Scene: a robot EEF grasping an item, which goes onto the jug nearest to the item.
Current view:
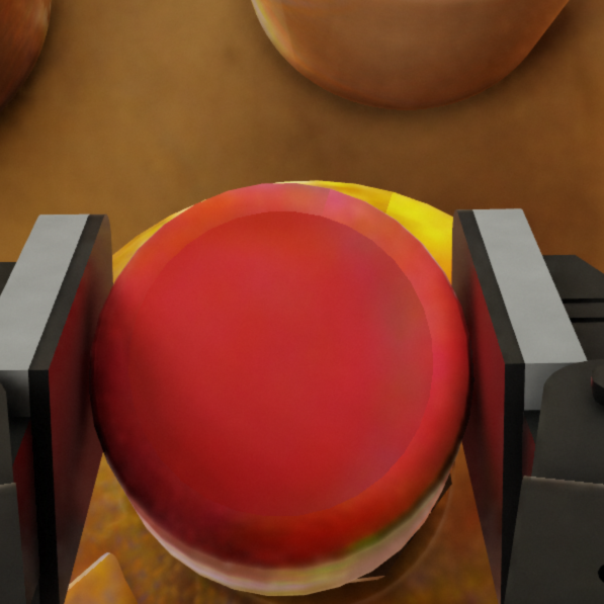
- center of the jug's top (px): x=316, y=442
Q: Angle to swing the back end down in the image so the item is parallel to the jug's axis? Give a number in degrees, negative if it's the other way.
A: +6
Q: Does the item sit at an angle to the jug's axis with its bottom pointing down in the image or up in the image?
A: down
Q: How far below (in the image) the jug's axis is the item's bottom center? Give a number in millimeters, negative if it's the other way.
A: -2
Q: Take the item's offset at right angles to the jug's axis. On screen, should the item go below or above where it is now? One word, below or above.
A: below
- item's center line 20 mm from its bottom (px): x=281, y=361
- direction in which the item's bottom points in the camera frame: [-0.01, 0.50, 0.87]
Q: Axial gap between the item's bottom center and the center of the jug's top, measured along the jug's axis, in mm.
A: Unclear when looking along the axis: probably 0 to 13 mm. A look from the side would help.
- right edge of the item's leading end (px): x=456, y=411
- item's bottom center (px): x=284, y=411
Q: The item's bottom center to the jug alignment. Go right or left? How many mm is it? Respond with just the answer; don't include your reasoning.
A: right, 3 mm
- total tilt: 6°
